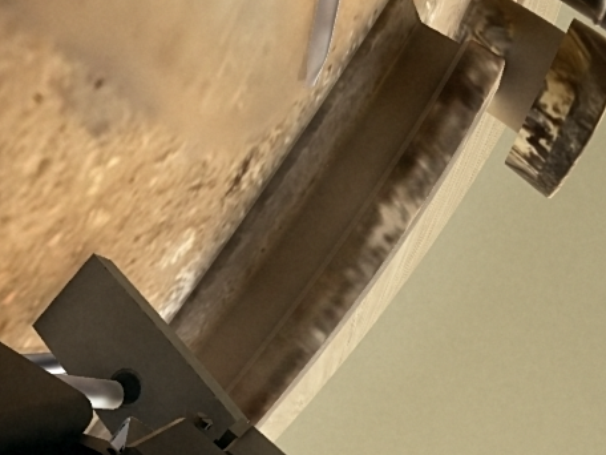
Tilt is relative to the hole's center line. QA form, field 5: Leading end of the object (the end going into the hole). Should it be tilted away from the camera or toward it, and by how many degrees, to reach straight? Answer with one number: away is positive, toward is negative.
9°

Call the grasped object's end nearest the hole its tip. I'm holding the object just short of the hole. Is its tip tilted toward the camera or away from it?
Toward the camera.

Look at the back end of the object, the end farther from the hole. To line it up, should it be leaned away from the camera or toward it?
Toward it

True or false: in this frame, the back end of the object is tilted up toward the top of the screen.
True

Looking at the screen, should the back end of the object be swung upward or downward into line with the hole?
downward

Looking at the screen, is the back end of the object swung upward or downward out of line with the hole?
upward

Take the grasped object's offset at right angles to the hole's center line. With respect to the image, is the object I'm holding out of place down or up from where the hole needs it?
down

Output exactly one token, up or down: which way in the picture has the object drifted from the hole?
down

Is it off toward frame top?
No
